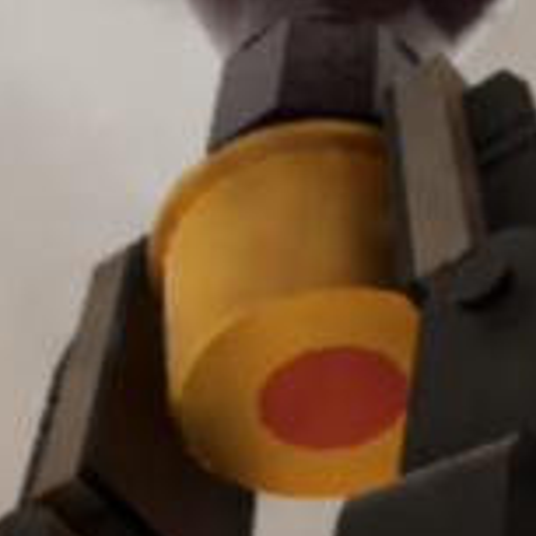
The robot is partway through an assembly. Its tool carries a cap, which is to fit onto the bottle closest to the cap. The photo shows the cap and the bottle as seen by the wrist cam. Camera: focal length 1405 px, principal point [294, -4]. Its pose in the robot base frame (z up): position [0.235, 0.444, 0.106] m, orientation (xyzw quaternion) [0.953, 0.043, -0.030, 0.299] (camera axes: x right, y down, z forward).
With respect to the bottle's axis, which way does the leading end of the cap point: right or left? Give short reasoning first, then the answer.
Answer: Leading end at [309, 247]
10 mm back along its center line: [320, 318]
If it were straight, that would be at [301, 320]
The difference has a component of 18.8 px right
At about 10.32 px/mm, that's 18.8 / 10.32 = 1.8 mm
Its rear end leans asin(1.8 / 10) = 10° that way, so its leading end points left
Final answer: left

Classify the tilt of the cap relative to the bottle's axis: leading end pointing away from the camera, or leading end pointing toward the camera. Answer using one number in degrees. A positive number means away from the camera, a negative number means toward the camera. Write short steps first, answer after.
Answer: Leading end at [309, 247]
10 mm back along its center line: [320, 318]
If it were straight, that would be at [301, 320]
The difference has a component of 2.5 px toward the camera
At about 7.11 px/mm, that's 2.5 / 7.11 = 0.4 mm
Its rear end leans asin(0.4 / 10) = 2° that way, so its leading end points away from the camera
Final answer: +2

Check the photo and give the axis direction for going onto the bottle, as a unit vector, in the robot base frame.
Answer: [0.00, 0.00, -1.00]

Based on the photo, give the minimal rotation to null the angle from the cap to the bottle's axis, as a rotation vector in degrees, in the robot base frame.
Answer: [2, -11, 0]

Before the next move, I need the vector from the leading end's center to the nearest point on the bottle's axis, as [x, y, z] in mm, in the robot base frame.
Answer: [0.4, 0.2, 0.0]

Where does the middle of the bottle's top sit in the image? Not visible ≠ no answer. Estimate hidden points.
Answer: [318, 198]

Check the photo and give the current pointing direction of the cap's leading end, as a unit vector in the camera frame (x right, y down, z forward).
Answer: [-0.10, -0.55, 0.83]

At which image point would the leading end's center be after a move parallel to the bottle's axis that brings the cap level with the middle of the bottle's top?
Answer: [314, 199]

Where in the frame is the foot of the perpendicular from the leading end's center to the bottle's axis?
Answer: [313, 245]
